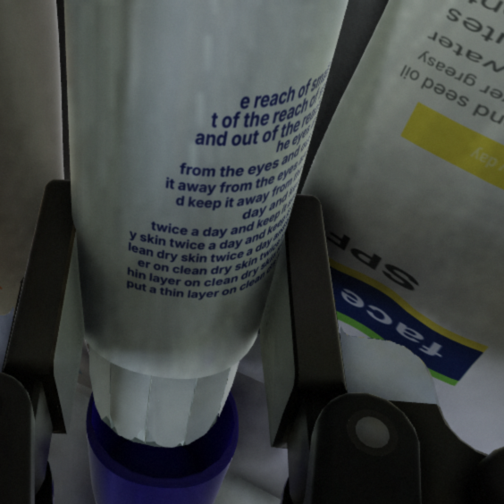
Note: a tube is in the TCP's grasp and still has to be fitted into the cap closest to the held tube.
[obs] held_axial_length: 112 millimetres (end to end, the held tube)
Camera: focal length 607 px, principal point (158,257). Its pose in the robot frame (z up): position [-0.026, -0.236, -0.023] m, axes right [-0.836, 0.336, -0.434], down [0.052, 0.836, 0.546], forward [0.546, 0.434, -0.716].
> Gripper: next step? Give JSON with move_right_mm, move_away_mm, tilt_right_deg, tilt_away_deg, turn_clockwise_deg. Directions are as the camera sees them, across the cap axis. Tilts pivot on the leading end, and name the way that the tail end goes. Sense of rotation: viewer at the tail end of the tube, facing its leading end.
{"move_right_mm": 1.7, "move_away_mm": -1.8, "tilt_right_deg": 1, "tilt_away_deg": 6, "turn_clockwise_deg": 0}
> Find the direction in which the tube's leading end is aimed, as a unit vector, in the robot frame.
[0.47, 0.88, -0.08]
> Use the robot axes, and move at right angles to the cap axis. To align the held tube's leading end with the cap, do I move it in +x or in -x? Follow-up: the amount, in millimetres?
2 mm -x
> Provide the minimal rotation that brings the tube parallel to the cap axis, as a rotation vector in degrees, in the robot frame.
[5, -3, 1]
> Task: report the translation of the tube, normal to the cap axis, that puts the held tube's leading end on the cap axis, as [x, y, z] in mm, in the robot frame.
[-2.0, 1.0, 1.2]
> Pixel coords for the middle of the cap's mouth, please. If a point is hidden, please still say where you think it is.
(163,414)
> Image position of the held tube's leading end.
(160,384)
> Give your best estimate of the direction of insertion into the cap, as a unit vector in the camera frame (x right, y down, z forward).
[-0.09, 0.78, 0.62]
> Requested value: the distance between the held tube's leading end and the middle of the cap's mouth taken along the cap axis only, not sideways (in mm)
8
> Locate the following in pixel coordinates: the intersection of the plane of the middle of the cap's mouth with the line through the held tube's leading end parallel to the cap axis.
(157,406)
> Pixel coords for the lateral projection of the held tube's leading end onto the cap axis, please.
(166,392)
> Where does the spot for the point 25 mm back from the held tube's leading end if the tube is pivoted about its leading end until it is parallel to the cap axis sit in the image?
(171,304)
